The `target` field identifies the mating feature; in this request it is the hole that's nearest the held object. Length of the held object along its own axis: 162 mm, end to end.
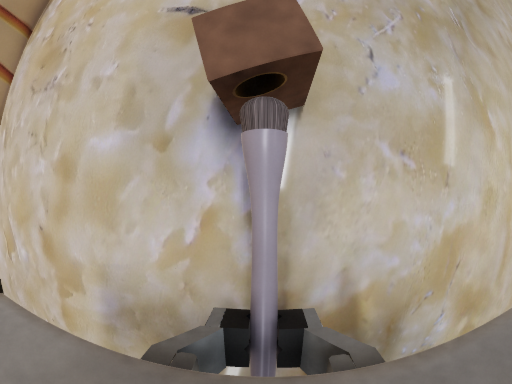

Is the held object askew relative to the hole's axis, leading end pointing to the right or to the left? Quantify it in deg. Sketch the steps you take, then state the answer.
Leading end at (264, 98)
50 mm back along its center line: (264, 244)
If it were straight, that would be at (306, 237)
The difference has a component of 42.0 px to the left
At about 2.97 px/mm, that's 42.0 / 2.97 = 14.1 mm
Its back end leans asin(14.1 / 50) = 16° that way, so its leading end points to the right
=> 16 degrees right

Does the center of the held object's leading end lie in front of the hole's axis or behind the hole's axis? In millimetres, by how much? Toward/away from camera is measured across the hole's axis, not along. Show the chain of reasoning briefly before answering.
Leading end at (264, 98), hole at (260, 85)
Gap along the axis ≈ 6.2 mm
Pushed straight in, it lands at (259, 83)
Its miss has a component of 2.4 px toward the viewer
Scale that way ≈ 1.16 px/mm
Offset = 2.4 / 1.16 = 2.1 mm
=> 2.1 mm in front
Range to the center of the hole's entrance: 8.6 cm
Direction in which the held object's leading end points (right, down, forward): [0.00, -1.00, 0.00]
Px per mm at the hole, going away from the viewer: 1.1
